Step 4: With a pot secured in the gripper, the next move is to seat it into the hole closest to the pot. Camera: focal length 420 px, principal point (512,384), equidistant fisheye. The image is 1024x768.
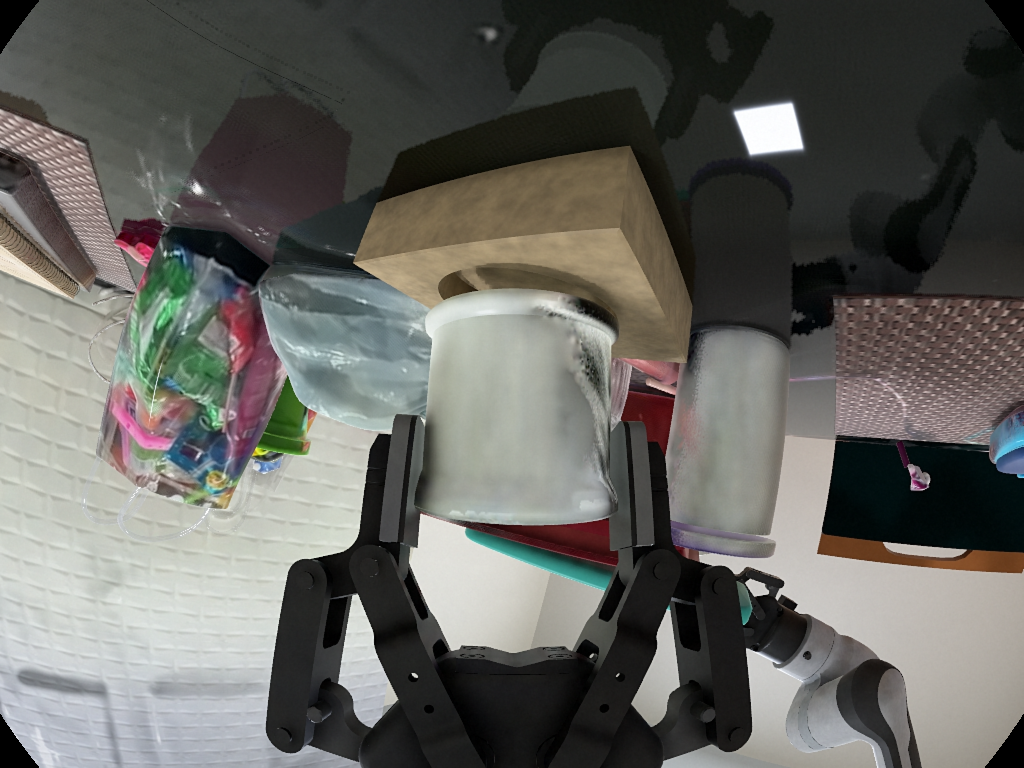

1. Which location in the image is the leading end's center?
(522,323)

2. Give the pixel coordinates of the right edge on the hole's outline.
(614,332)

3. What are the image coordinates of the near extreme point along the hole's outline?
(535,272)

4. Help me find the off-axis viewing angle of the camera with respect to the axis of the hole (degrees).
70.1

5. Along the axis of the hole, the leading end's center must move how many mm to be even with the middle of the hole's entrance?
7 mm

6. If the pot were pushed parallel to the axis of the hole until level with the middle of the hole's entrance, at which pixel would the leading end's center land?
(527,303)

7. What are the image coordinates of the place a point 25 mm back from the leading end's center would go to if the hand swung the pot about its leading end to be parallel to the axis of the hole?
(506,394)

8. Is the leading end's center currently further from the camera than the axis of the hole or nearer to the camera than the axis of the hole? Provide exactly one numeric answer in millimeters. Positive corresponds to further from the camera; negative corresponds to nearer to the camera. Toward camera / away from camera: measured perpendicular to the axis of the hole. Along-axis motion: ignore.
-7

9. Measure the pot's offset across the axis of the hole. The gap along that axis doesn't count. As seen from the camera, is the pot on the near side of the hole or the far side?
near

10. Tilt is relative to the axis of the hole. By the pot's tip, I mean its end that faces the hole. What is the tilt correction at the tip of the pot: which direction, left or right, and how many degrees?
Right, 9.9°

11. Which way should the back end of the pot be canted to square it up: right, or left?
It should be canted left.

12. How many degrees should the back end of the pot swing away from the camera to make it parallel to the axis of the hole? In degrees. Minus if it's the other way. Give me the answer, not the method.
-0.2

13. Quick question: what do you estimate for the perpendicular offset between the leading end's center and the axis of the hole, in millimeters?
7

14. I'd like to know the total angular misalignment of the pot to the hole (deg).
9.9
